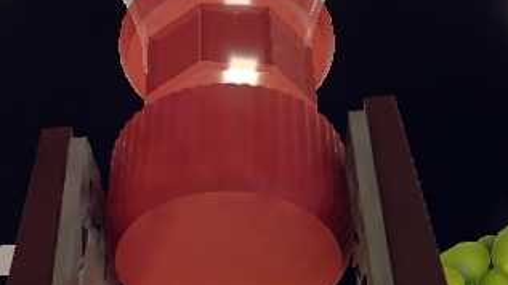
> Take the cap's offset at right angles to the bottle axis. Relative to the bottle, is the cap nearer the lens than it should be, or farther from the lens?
Nearer
